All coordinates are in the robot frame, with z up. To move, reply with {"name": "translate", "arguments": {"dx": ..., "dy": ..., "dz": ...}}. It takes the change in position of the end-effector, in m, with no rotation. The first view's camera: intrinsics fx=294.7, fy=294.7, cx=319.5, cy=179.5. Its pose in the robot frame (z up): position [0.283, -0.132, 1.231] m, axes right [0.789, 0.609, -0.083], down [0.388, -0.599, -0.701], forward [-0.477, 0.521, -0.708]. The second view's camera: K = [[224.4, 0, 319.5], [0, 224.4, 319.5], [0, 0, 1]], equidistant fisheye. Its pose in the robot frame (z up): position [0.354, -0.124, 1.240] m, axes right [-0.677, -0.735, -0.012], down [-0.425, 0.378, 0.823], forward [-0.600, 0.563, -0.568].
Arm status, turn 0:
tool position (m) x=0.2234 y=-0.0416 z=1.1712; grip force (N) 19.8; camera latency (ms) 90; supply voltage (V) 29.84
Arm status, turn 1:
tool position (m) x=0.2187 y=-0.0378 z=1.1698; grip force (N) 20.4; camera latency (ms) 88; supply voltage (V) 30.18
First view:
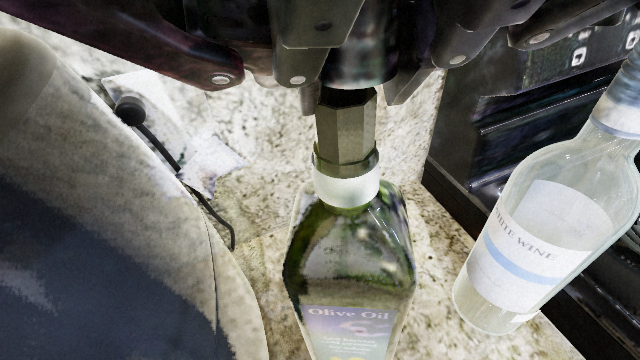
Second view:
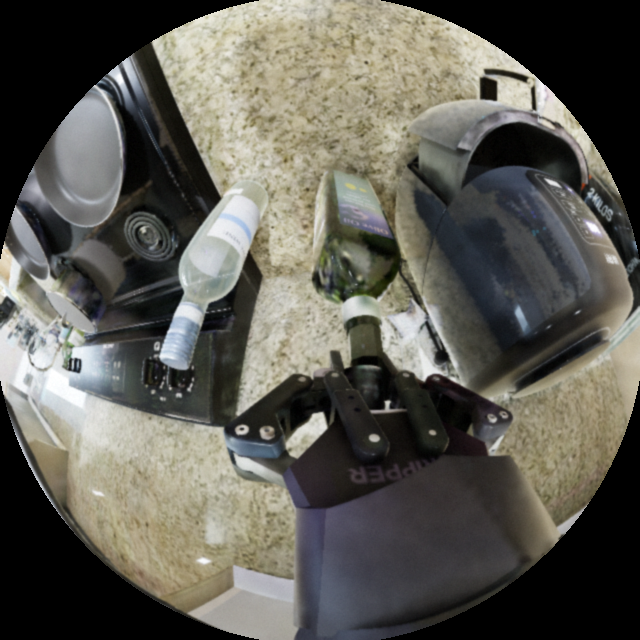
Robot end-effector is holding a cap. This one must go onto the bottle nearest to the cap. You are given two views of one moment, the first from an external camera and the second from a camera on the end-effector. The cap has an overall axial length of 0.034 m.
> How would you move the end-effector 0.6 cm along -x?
{"name": "translate", "arguments": {"dx": -0.0060, "dy": 0.0000, "dz": 0.0000}}

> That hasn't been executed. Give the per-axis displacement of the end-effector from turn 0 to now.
x=-0.0047 y=0.0038 z=-0.0014

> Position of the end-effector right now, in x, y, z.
x=0.2187 y=-0.0378 z=1.1698
